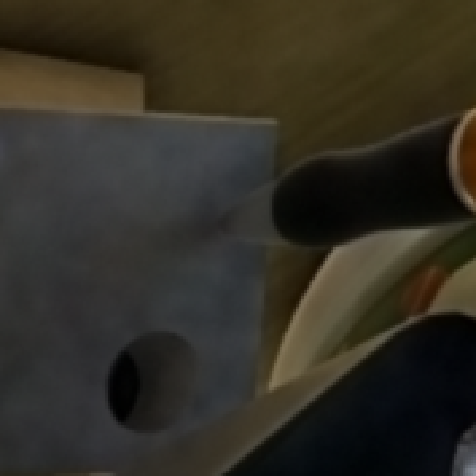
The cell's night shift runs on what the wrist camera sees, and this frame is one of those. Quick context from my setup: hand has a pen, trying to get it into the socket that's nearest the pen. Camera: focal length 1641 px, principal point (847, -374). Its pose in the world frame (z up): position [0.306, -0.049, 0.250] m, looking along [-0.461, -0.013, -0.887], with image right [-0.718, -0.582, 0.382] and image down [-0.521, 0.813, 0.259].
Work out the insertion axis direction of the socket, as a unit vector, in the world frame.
[0.00, 0.67, -0.74]

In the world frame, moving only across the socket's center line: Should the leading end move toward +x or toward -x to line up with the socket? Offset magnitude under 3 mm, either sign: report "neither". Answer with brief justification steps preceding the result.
Move toward the bottom of the picture ≈ 15.2 mm, along [-0.49, 0.64, 0.59]
Move further from the camera ≈ -9.3 mm, along [-0.87, -0.36, -0.33]
x: 15.2 × -0.49 + -9.3 × -0.87 = 0.6 mm
Final answer: neither

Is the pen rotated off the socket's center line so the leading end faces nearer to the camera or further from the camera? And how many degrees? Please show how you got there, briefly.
Leading end at (227, 223)
30 mm back along its center line: (370, 190)
If it were straight, that would be at (348, 189)
The difference has a component of 22.3 px further from the camera
At about 8.73 px/mm, that's 22.3 / 8.73 = 2.6 mm
Its tail end leans asin(2.6 / 30) = 5° that way, so its leading end points nearer to the camera
Final answer: nearer, 5°

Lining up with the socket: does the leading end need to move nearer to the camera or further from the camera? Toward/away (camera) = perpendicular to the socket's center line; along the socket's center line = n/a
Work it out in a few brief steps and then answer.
Leading end at (227, 223), socket at (154, 381)
Gap along the axis ≈ 1.0 mm
Pushed straight in, it lands at (223, 225)
Its miss has a component of 81.8 px further from the camera
Scale that way ≈ 8.79 px/mm
Offset = 81.8 / 8.79 = 9.3 mm
Final answer: nearer

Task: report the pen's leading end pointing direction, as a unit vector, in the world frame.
[0.08, 0.69, -0.72]

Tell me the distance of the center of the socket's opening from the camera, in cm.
21.7 cm

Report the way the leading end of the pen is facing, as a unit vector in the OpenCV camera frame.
[-0.74, 0.34, 0.59]
